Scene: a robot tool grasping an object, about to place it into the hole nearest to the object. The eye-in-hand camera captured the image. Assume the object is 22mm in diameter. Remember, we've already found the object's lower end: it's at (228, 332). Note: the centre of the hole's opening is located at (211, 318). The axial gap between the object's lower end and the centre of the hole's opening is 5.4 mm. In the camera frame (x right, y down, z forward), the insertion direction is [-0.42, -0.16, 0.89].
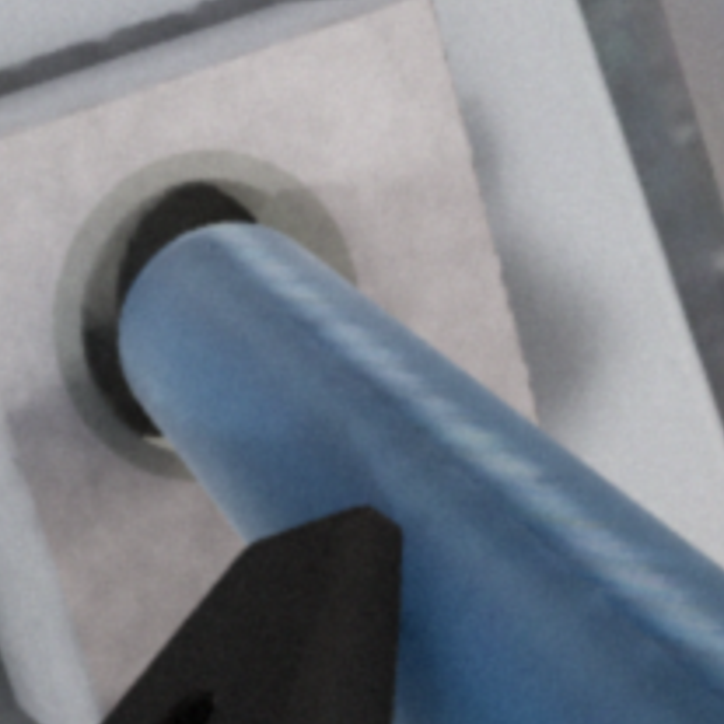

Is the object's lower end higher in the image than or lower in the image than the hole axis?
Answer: lower

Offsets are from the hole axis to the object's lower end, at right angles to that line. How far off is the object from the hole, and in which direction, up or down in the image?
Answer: 1.0 mm down

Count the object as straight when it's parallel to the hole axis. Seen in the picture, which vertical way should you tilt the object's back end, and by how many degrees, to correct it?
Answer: Up, 11°

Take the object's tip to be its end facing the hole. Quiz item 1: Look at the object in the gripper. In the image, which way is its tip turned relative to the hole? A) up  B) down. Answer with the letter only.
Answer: A

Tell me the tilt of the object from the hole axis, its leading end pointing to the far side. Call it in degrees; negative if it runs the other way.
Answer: 6
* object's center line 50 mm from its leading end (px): (400, 506)
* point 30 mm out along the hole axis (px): (347, 350)
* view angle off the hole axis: 24°
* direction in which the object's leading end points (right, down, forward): [-0.27, -0.32, 0.91]
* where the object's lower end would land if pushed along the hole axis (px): (206, 327)
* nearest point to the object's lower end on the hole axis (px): (233, 323)
